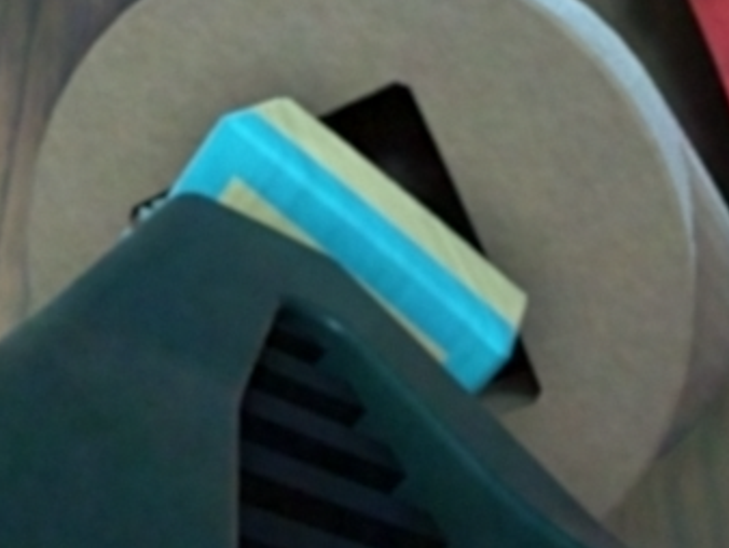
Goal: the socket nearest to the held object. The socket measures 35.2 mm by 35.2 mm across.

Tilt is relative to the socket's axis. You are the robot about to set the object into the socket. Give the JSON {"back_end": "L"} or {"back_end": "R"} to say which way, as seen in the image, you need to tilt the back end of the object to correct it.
{"back_end": "L"}
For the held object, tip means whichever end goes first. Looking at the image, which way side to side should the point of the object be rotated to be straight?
Right
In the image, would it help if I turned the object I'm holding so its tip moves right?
Yes
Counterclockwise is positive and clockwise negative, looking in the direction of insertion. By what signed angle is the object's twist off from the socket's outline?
+27°
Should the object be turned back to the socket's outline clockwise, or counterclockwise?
clockwise
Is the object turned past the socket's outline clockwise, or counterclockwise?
counterclockwise
